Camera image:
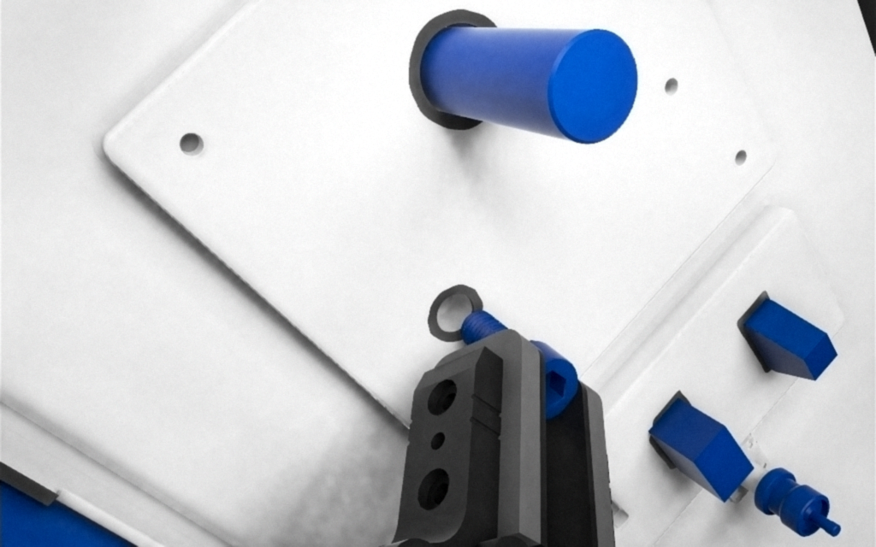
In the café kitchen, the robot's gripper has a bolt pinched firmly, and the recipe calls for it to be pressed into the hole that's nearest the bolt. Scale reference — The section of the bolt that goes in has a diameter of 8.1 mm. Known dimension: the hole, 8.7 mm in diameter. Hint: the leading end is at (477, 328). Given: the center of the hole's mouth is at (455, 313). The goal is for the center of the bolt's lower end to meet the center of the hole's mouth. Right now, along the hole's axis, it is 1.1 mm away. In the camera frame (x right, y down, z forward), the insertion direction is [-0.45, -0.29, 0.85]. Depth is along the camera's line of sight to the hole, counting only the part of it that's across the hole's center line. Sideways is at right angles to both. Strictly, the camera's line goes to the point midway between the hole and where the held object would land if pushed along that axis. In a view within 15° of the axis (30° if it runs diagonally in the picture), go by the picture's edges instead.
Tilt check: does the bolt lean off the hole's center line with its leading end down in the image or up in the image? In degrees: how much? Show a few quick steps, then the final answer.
Leading end at (477, 328)
20 mm back along its center line: (525, 369)
If it were straight, that would be at (529, 365)
The difference has a component of 5.7 px down in the image
At about 5.28 px/mm, that's 5.7 / 5.28 = 1.1 mm
Its back end leans asin(1.1 / 20) = 3° that way, so its leading end points up in the image
Final answer: Up, 3°

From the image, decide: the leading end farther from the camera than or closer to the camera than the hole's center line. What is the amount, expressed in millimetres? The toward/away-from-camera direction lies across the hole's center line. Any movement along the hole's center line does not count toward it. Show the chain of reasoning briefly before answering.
Leading end at (477, 328), hole at (455, 313)
Gap along the axis ≈ 1.1 mm
Pushed straight in, it lands at (474, 326)
Its miss has a component of 22.6 px farther from the camera
Scale that way ≈ 3.83 px/mm
Offset = 22.6 / 3.83 = 5.9 mm
Final answer: Farther, 5.9 mm
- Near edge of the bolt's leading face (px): (464, 318)
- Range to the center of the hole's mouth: 15.5 cm
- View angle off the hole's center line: 35°
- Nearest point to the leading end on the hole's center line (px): (458, 315)
